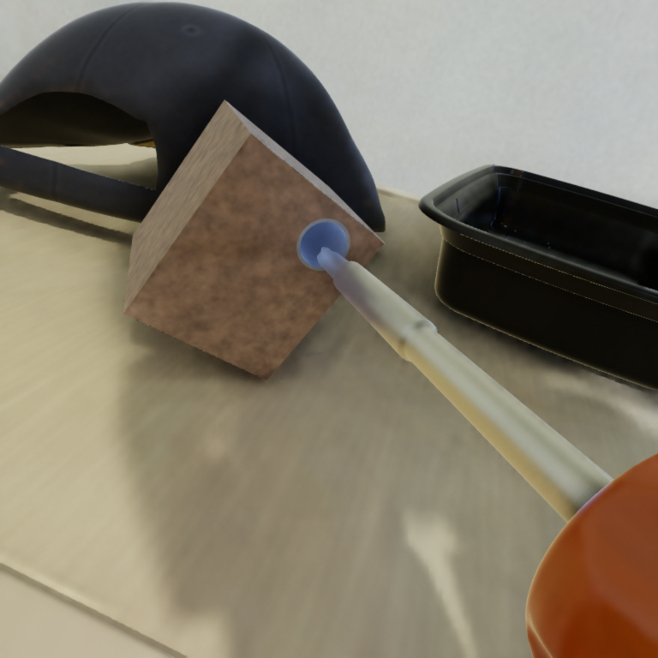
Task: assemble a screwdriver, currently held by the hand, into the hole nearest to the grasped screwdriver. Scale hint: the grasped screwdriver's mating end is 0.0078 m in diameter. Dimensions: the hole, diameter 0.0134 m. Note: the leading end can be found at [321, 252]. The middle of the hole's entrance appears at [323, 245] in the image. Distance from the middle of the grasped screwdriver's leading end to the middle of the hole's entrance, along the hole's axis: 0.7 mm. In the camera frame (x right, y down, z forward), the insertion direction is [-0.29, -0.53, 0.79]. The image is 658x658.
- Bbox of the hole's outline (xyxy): [300, 222, 347, 267]
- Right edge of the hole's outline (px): [347, 242]
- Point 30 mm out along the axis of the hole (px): [361, 298]
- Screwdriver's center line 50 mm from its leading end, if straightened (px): [395, 358]
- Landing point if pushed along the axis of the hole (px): [321, 251]
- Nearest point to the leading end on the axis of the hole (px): [324, 246]

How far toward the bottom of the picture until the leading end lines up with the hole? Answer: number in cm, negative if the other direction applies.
-0.16

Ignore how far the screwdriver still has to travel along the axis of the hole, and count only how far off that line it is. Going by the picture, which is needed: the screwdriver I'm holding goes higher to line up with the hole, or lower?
higher

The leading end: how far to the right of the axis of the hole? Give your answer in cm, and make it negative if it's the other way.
-0.08

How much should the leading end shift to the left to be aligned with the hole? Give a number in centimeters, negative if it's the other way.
-0.08

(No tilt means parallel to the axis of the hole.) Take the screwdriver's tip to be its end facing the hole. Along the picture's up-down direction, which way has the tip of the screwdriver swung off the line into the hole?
Downward

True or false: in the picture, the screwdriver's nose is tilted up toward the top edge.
False

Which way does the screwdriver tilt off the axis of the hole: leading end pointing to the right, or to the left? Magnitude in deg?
Left, 1°
